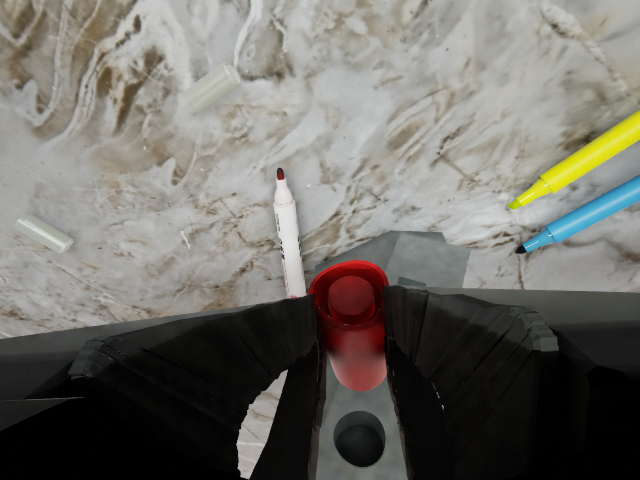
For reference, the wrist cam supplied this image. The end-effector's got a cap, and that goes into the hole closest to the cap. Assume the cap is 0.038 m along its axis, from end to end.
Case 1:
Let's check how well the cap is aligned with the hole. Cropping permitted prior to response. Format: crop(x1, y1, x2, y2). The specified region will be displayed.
crop(200, 160, 520, 480)
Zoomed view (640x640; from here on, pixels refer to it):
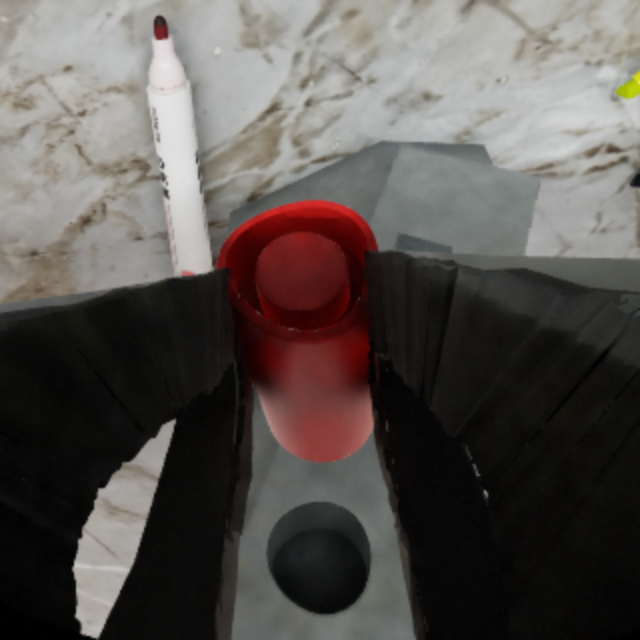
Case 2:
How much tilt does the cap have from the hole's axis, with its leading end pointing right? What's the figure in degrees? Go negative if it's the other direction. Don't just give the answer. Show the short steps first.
Leading end at (320, 406)
30 mm back along its center line: (305, 300)
If it were straight, that would be at (321, 281)
The difference has a component of 15.8 px left
At about 9.01 px/mm, that's 15.8 / 9.01 = 1.8 mm
Its tail end leans asin(1.8 / 30) = 3° that way, so its leading end points right
Answer: 3
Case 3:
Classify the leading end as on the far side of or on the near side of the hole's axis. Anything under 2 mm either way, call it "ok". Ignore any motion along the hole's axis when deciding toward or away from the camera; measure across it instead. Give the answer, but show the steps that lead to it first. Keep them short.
Leading end at (320, 406), hole at (319, 554)
Gap along the axis ≈ 64.3 mm
Pushed straight in, it lands at (320, 556)
Its miss has a component of 2.0 px to the near side
Scale that way ≈ 5.35 px/mm
Offset = 2.0 / 5.35 = 0.4 mm
Answer: ok
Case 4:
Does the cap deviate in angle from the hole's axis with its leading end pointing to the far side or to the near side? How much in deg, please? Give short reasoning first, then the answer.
If it were straight, the cap would be seen about 27° from end-on
It's seen about 22° from end-on
Its tail end leans 27 - 22 = 5° to the near side, so its leading end points to the far side
Answer: far side, 5 deg
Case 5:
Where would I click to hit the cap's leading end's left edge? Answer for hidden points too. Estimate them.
(265, 405)
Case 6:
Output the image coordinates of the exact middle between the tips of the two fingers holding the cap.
(308, 314)
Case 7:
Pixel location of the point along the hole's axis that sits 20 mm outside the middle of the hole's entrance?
(319, 518)
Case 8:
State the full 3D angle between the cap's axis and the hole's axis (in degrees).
6 deg
